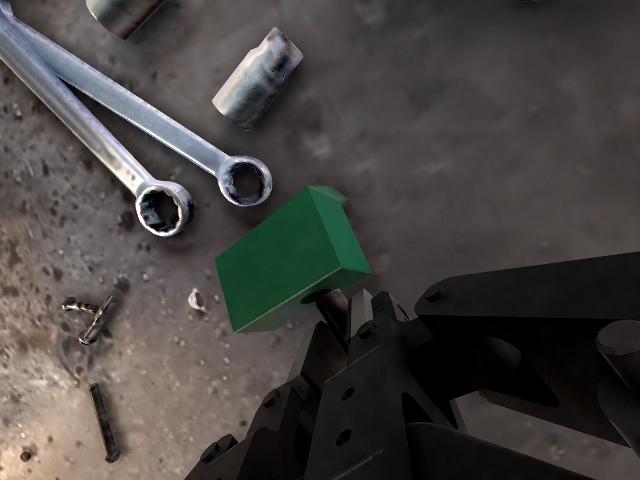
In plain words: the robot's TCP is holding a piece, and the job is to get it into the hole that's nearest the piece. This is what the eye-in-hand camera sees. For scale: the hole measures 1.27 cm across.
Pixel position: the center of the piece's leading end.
(327, 297)
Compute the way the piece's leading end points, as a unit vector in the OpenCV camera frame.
[-0.53, -0.73, 0.43]
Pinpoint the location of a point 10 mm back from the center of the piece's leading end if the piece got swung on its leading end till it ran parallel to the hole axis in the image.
(337, 322)
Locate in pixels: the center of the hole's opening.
(316, 296)
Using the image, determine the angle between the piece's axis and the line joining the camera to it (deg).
73.0°
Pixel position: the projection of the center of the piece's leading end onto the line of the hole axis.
(317, 301)
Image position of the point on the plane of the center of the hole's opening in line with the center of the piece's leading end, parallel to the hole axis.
(325, 292)
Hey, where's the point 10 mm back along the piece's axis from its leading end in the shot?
(342, 319)
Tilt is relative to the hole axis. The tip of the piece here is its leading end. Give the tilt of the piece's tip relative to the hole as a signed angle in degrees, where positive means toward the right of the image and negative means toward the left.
-12.2°
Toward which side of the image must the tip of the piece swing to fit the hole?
Right
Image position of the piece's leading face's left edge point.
(315, 305)
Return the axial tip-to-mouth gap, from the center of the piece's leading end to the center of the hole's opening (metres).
0.002 m
